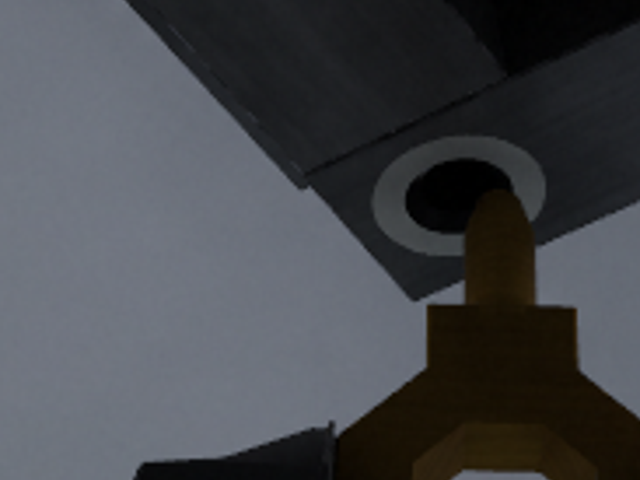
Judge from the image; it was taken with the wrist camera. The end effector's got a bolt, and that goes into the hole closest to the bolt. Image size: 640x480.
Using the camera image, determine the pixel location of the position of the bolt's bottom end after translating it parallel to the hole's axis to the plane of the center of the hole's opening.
(493, 172)
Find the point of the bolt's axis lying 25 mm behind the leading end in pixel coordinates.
(502, 442)
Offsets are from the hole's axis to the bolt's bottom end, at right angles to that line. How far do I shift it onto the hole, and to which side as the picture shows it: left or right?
3 mm to the left
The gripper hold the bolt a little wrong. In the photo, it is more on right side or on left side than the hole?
Right side
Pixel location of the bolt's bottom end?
(498, 202)
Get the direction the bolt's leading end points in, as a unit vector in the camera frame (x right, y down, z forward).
[0.03, -0.63, 0.77]
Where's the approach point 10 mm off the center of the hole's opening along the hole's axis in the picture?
(473, 285)
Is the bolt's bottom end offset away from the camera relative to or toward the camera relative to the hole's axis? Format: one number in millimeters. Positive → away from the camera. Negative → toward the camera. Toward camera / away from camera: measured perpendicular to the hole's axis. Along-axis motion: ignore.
-2
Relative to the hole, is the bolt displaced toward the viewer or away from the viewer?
Toward the viewer
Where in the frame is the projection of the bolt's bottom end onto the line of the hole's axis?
(464, 226)
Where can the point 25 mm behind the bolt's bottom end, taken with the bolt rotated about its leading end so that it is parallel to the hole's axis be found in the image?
(541, 441)
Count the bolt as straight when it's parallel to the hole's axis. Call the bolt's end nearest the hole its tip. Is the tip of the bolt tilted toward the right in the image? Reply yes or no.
yes
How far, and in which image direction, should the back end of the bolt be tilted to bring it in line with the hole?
7° to the right
